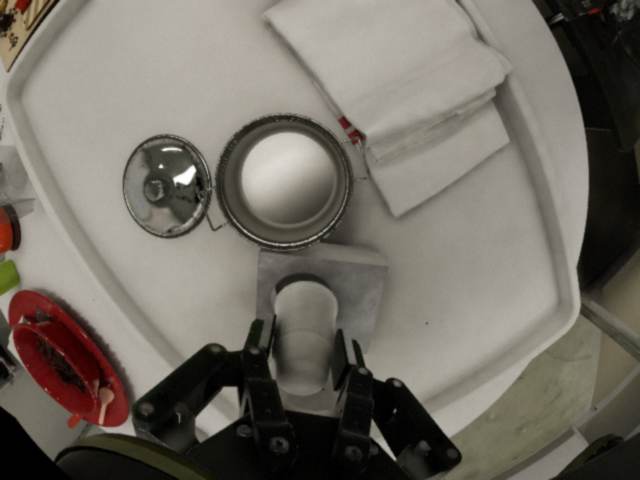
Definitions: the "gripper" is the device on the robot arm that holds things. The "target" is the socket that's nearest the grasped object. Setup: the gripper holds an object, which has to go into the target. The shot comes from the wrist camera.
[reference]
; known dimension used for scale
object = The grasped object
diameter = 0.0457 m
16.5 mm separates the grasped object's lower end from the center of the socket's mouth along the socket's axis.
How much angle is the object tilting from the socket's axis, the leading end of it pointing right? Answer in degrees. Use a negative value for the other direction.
0
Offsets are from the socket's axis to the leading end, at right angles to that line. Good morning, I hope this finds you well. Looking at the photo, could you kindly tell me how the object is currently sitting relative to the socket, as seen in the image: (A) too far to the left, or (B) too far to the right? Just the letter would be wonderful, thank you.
B
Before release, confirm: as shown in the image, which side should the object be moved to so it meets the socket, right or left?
Left
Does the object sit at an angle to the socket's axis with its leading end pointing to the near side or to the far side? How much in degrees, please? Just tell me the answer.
Near side, 5 degrees
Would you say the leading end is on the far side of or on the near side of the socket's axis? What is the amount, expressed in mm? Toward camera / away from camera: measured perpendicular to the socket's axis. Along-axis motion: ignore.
Near side, 4.6 mm
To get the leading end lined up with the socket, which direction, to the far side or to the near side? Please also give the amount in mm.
Far side, 4.6 mm
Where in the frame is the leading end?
[306, 307]
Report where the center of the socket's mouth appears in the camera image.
[302, 301]
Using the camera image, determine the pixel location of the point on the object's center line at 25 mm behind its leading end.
[305, 329]
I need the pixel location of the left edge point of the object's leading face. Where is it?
[274, 305]
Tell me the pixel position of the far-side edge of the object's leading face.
[304, 331]
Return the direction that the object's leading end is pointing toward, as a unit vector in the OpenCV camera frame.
[-0.01, -0.38, 0.92]
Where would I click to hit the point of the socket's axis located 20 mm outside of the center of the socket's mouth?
[301, 315]
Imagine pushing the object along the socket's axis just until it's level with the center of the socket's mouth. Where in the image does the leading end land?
[306, 296]
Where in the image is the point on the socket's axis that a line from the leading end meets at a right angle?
[301, 312]
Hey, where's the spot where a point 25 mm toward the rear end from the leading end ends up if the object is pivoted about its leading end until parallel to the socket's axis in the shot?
[305, 326]
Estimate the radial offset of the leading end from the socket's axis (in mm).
5.6 mm
